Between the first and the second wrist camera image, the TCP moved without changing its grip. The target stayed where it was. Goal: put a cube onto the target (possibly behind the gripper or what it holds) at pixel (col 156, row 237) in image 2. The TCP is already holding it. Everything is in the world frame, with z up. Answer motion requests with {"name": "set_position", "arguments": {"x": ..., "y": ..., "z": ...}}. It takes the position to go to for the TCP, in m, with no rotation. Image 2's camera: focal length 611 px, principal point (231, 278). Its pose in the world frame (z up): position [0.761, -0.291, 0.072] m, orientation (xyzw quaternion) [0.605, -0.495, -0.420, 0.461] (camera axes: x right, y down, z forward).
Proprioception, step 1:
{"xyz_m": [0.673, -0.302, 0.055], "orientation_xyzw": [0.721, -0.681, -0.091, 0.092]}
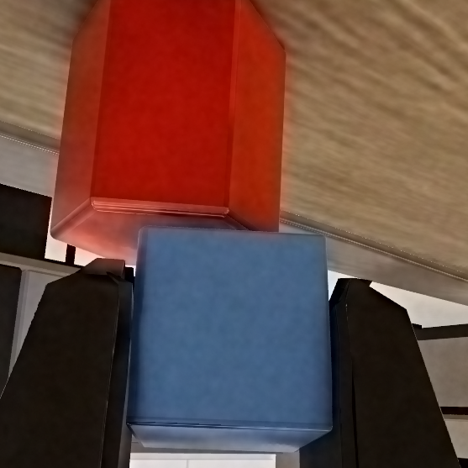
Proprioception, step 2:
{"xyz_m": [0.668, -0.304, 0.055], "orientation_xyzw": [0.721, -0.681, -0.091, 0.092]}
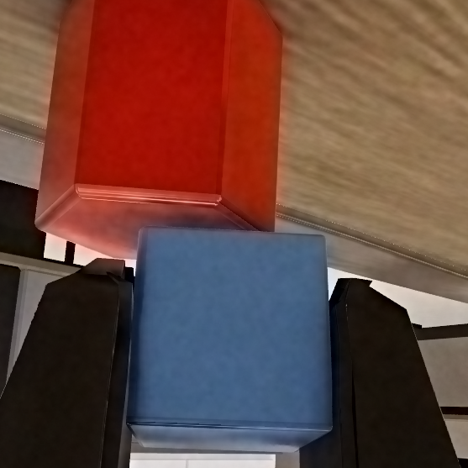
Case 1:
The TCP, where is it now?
[0.668, -0.304, 0.055]
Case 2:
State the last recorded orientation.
[0.721, -0.681, -0.091, 0.092]
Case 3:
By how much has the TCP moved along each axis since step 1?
[-0.005, -0.002, 0.000]
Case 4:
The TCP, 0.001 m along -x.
{"name": "set_position", "arguments": {"x": 0.667, "y": -0.304, "z": 0.055}}
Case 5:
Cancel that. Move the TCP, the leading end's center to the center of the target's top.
{"name": "set_position", "arguments": {"x": 0.664, "y": -0.292, "z": 0.050}}
